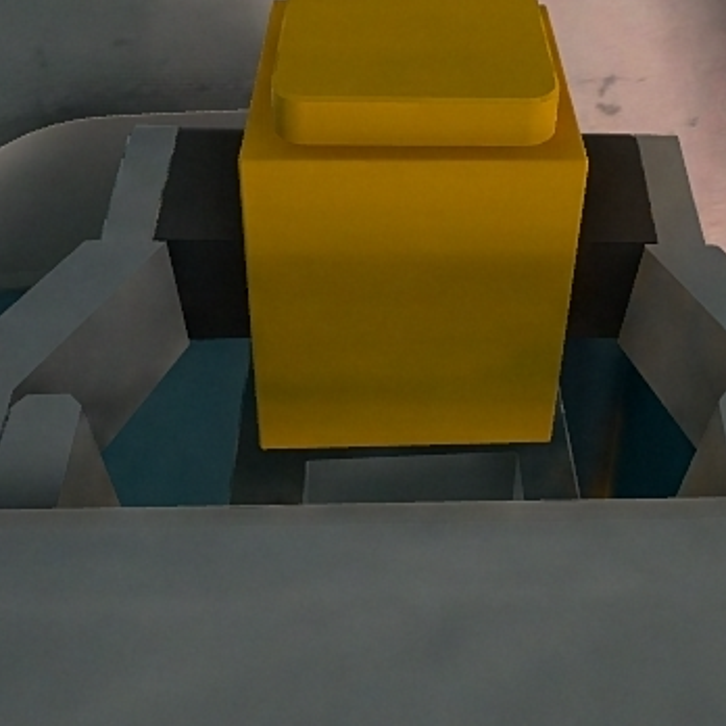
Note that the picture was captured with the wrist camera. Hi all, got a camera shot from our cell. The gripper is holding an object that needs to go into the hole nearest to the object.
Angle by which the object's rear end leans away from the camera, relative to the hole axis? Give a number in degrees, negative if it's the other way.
0
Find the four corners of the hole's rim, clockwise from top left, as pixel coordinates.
(305, 460), (517, 451), (545, 657), (290, 674)
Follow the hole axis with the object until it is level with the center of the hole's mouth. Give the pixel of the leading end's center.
(403, 549)
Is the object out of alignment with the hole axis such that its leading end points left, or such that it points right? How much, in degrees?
1 deg left
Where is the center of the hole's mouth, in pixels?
(416, 551)
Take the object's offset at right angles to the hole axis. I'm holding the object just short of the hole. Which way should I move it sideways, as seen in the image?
Right.
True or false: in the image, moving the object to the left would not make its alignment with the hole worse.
False
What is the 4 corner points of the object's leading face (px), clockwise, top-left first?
(285, 254), (521, 252), (550, 442), (259, 449)
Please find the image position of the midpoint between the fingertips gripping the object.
(410, 157)
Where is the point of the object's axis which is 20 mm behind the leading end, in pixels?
(409, 210)
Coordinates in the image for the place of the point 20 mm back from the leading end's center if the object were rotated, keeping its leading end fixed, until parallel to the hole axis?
(407, 210)
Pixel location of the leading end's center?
(406, 339)
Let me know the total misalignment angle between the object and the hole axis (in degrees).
1
